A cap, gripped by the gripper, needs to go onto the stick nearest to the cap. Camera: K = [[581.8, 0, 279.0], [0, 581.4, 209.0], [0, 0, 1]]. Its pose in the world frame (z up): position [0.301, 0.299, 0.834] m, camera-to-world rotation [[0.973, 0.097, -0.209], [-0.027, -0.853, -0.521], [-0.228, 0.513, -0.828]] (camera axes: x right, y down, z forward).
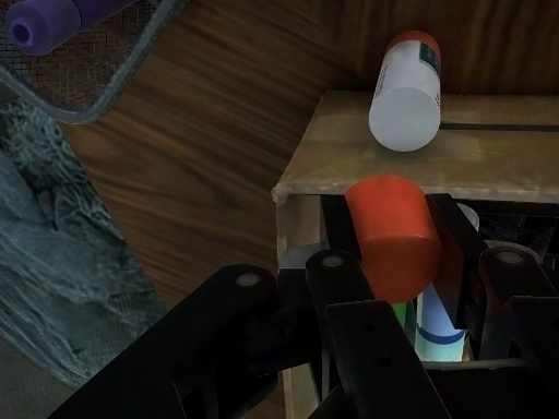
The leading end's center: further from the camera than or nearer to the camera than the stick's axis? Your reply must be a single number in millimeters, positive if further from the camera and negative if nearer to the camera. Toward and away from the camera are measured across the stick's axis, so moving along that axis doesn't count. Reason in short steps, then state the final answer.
Leading end at x=381, y=213, stick at x=403, y=120
Gap along the axis ≈ 57.7 mm
Pushed straight on, it lands at x=394, y=134
Its miss has a component of 15.9 px further from the camera
Scale that way ≈ 2.46 px/mm
Offset = 15.9 / 2.46 = 6.5 mm
So: 6.5

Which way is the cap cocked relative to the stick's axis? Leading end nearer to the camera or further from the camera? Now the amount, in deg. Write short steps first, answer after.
If it were straight, the cap would be seen about 32° from end-on
It's seen about 39° from end-on
Its tail end leans 39 - 32 = 7° further from the camera, so its leading end points nearer to the camera
So: Nearer, 7°

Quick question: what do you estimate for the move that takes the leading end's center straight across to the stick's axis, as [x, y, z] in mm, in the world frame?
[3.2, 6.3, 0.0]

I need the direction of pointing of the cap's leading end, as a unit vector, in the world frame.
[-0.21, 0.11, -0.97]

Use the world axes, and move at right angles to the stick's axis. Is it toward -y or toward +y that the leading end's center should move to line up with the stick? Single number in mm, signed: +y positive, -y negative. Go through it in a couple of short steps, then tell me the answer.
Move to the right ≈ 2.8 mm, along [1.00, -0.06, 0.00]
Move further from the camera ≈ -6.5 mm, along [-0.06, -1.00, 0.00]
y: 2.8 × -0.06 + -6.5 × -1.0 = 6.3 mm
So: 6.3

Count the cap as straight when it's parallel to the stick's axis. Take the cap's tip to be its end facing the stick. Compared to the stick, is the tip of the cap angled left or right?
Left.

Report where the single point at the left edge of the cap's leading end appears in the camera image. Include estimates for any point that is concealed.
x=334, y=212

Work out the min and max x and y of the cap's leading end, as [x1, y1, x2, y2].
[334, 174, 428, 248]

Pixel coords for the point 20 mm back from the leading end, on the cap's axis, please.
x=390, y=258

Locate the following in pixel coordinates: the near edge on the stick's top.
x=408, y=86

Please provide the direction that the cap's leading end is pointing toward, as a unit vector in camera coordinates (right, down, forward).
[0.01, -0.62, 0.79]

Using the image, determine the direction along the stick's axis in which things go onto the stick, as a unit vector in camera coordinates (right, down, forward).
[0.23, -0.51, 0.83]

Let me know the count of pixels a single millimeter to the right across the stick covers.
2.7
